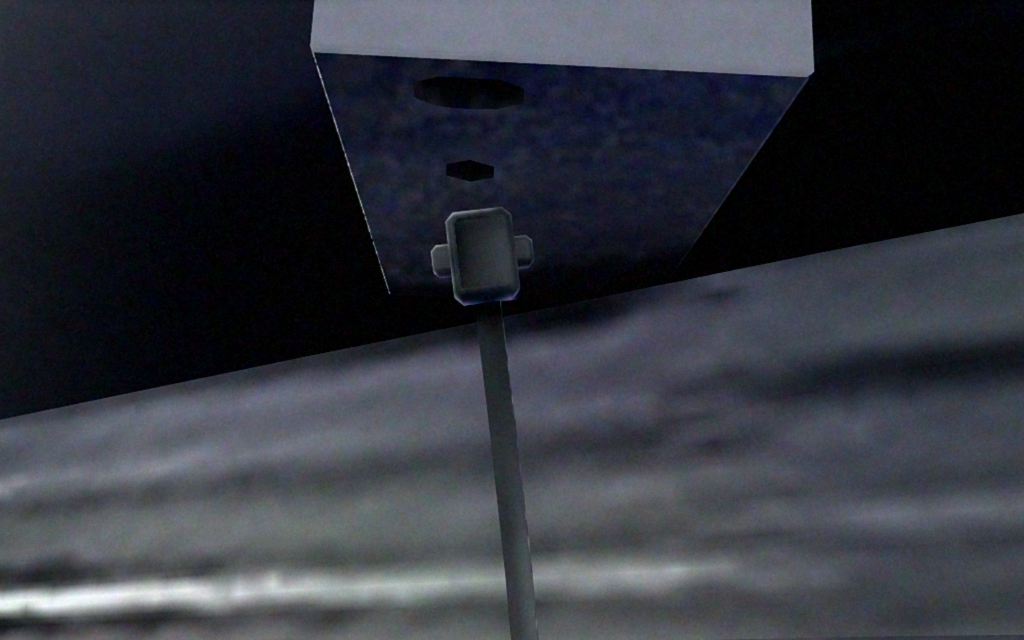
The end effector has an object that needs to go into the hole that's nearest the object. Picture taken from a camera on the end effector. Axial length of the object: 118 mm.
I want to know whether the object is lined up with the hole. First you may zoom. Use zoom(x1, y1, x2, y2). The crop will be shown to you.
zoom(170, 10, 760, 600)
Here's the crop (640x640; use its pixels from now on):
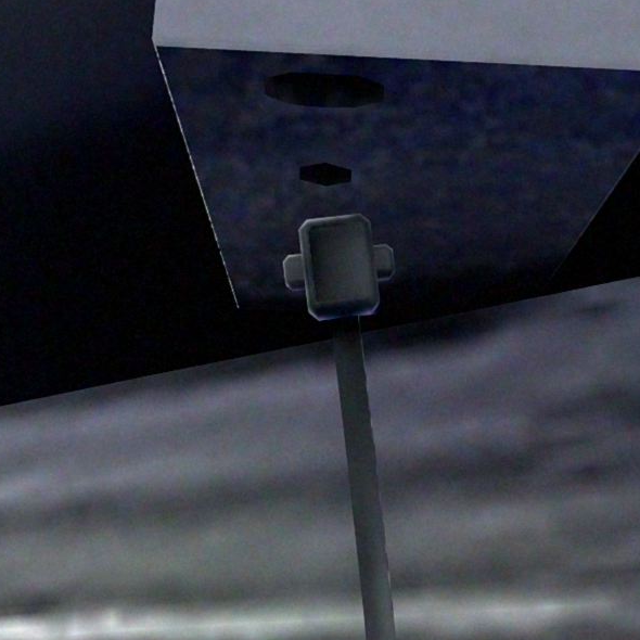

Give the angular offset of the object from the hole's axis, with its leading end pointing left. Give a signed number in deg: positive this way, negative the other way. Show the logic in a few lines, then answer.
Leading end at [334, 219]
30 mm back along its center line: [355, 523]
If it were straight, that would be at [319, 524]
The difference has a component of 36.0 px right
At about 10.55 px/mm, that's 36.0 / 10.55 = 3.4 mm
Its rear end leans asin(3.4 / 30) = 7° that way, so its leading end points left
Final answer: +7

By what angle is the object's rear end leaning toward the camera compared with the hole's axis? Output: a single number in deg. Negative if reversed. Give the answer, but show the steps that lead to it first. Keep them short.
If it were straight, the object would be seen about 70° from end-on
It's seen about 77° from end-on
Its rear end leans 77 - 70 = 7° away from the camera, so its leading end points toward the camera
Final answer: -7

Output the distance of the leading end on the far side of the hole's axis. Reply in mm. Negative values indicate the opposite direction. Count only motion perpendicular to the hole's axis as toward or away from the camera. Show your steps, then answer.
Leading end at [334, 219], hole at [324, 91]
Gap along the axis ≈ 14.3 mm
Pushed straight in, it lands at [340, 88]
Its miss has a component of 3.6 px toward the camera
Scale that way ≈ 4.5 px/mm
Offset = 3.6 / 4.5 = 0.8 mm
Final answer: -0.8

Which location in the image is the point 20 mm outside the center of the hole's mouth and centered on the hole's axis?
[314, 275]

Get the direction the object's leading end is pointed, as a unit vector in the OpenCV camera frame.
[-0.07, -0.99, 0.11]

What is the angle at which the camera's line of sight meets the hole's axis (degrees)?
63
